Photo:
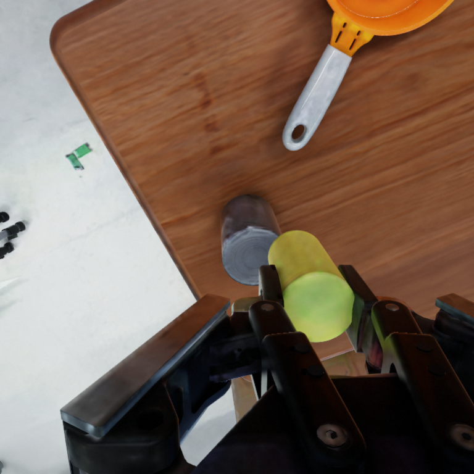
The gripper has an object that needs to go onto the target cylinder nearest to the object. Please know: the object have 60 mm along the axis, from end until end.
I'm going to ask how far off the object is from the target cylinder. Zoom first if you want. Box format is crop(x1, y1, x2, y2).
crop(150, 130, 410, 390)
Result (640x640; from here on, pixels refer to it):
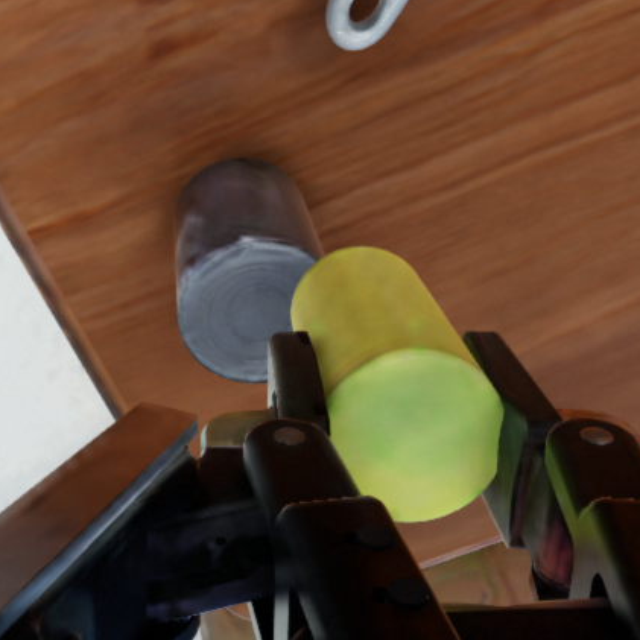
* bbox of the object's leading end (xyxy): [290, 244, 425, 372]
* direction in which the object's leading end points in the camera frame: [0.01, -0.29, 0.96]
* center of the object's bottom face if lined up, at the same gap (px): (276, 393)
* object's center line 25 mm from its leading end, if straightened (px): (383, 373)
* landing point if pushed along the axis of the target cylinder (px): (330, 240)
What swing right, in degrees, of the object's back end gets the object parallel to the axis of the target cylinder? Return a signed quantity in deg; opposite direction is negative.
1
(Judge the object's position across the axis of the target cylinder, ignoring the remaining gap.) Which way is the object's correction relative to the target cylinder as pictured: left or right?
Left
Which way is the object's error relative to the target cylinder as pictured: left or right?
Right
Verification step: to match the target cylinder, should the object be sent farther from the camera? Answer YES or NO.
YES
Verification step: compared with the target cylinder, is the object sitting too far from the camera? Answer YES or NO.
NO
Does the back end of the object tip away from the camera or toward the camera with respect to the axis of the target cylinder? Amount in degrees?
toward, 10 degrees
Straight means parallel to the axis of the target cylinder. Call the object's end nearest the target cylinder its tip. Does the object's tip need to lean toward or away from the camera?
It needs to lean toward the camera.
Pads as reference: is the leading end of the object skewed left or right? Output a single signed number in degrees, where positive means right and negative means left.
0
